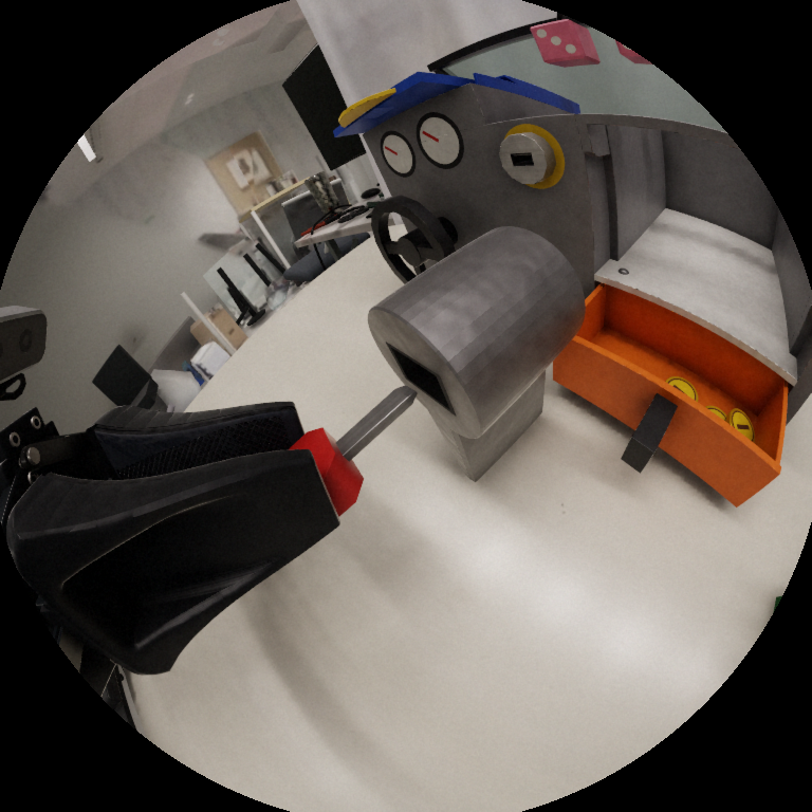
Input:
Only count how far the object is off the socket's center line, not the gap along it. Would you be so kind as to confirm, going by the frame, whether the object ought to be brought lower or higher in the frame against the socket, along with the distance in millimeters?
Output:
Higher, 1 mm
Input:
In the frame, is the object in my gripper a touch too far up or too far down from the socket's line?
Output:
down
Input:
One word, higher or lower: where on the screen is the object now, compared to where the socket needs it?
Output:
lower
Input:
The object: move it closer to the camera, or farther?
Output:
Closer
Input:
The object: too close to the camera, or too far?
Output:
Too far
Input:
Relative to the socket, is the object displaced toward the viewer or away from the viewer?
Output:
Away from the viewer
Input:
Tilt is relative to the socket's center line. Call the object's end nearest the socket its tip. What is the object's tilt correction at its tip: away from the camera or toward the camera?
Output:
The tip needs 2° away from the camera.
